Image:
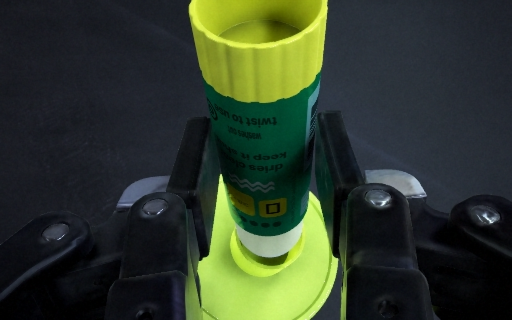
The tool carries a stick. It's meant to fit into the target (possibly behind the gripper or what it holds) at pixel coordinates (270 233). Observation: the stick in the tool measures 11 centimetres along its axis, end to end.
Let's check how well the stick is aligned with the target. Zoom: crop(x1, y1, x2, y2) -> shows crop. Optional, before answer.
crop(170, 40, 430, 300)
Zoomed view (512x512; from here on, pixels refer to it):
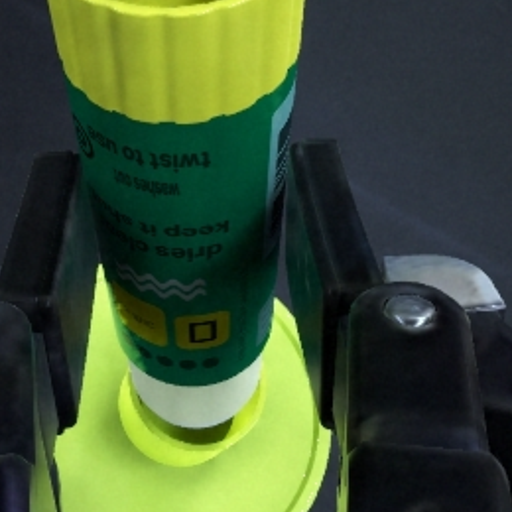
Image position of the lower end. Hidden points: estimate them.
[196, 374]
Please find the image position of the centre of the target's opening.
[198, 380]
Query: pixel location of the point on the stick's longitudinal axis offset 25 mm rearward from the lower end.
[193, 314]
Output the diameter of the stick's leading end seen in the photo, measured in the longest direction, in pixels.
117
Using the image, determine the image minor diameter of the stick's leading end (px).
106
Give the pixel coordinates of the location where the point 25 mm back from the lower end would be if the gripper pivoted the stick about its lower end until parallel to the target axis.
[217, 345]
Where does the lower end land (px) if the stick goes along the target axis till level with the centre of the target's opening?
[191, 380]
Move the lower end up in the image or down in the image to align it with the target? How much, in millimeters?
0.1 mm up
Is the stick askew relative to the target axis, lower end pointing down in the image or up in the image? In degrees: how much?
14 degrees down
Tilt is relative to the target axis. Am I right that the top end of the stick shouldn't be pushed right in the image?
No
